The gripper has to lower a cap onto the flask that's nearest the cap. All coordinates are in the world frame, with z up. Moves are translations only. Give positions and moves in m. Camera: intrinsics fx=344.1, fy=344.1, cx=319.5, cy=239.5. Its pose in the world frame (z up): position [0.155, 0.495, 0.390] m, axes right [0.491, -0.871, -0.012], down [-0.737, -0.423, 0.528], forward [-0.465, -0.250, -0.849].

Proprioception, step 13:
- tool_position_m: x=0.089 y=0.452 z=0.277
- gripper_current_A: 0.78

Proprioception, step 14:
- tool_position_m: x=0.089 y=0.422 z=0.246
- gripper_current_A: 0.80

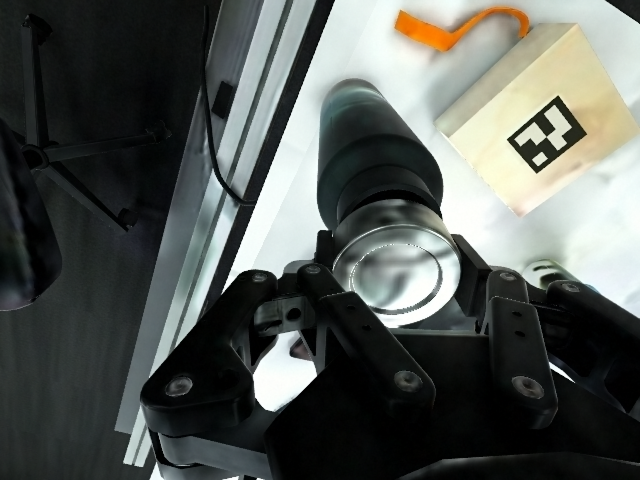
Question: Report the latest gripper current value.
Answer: 0.80 A
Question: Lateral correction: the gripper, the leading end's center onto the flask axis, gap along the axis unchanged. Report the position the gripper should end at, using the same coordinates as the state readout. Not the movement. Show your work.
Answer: Now at x=0.089 y=0.422 z=0.246
Move by x=0.008 y=0.004 z=0.000
x: 0.089 + 0.008 = 0.097
y: 0.422 + 0.004 = 0.426
z: 0.246 + 0.000 = 0.246
Final answer: x=0.097 y=0.426 z=0.246
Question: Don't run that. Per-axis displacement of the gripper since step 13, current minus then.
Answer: x=0.000 y=-0.030 z=-0.031
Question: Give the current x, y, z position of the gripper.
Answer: x=0.089 y=0.422 z=0.246
